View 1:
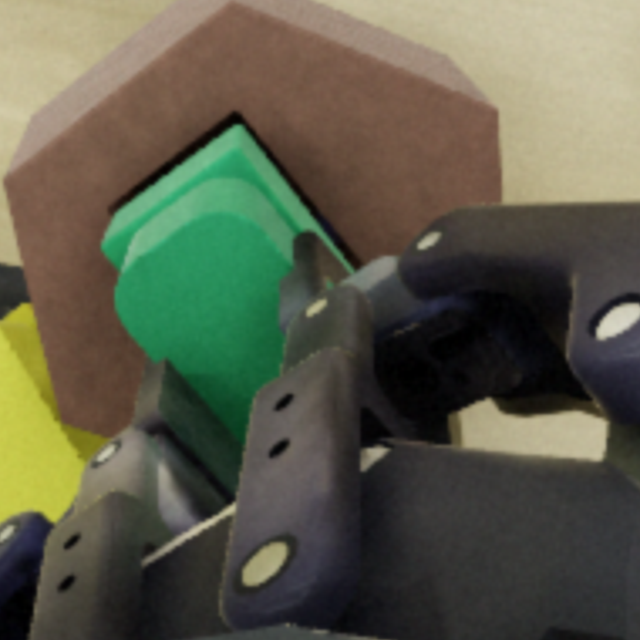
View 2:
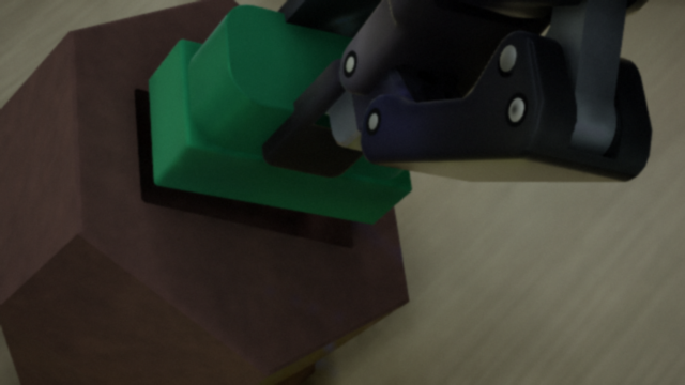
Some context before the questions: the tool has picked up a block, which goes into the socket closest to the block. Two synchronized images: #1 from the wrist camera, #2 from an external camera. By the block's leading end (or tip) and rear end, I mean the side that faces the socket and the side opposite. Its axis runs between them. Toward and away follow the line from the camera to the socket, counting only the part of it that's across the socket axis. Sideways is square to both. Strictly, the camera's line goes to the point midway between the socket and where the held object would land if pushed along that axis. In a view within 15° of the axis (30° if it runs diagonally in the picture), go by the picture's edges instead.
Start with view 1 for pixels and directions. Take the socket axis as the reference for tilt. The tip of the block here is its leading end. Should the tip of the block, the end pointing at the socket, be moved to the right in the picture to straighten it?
No
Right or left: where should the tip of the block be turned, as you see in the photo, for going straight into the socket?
left
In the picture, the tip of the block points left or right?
right
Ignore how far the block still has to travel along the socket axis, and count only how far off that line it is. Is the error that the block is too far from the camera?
No
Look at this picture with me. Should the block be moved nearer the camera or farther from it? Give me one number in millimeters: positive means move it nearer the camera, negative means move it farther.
-0.7 mm
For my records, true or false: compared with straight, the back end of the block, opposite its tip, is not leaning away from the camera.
True
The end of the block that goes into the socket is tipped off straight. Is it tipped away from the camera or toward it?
away
